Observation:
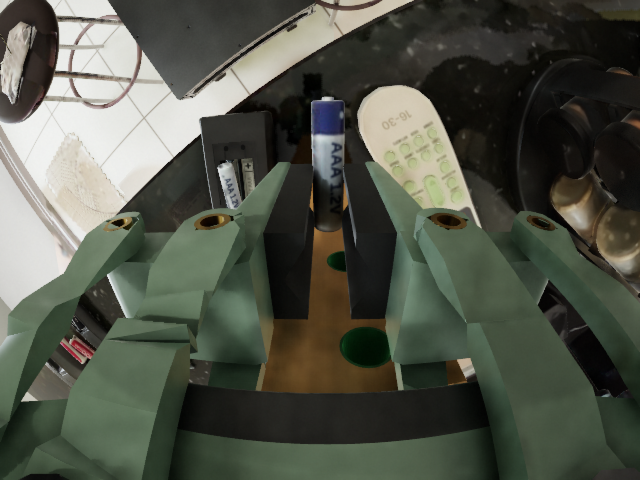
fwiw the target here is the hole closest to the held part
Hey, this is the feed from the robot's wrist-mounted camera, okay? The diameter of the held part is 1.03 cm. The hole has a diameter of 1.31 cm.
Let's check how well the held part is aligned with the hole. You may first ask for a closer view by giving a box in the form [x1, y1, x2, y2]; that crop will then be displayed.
[210, 110, 420, 320]
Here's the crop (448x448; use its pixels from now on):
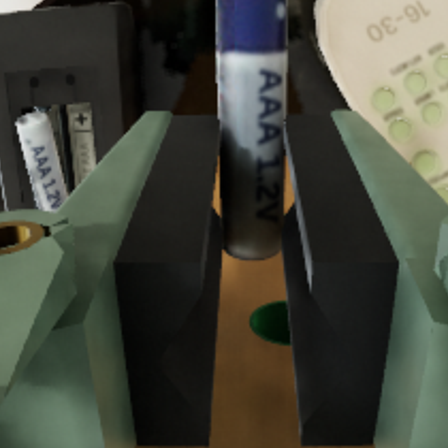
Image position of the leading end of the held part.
[252, 249]
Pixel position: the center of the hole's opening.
[291, 321]
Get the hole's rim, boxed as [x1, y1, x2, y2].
[253, 302, 329, 343]
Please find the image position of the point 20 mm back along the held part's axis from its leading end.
[252, 132]
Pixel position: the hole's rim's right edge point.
[329, 322]
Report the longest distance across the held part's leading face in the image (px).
62
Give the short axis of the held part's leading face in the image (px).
28
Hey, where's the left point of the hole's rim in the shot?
[253, 320]
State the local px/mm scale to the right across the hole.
5.8
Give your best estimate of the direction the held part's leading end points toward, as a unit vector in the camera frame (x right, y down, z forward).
[0.01, 0.87, 0.49]
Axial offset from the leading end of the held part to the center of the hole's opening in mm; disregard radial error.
13 mm
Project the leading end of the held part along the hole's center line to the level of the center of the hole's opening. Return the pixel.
[251, 314]
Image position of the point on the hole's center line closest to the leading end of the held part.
[294, 256]
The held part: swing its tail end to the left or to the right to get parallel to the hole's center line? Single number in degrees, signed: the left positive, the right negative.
0
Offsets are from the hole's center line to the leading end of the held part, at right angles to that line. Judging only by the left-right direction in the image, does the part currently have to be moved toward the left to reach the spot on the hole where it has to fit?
No
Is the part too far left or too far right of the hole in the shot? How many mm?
Left, 7 mm
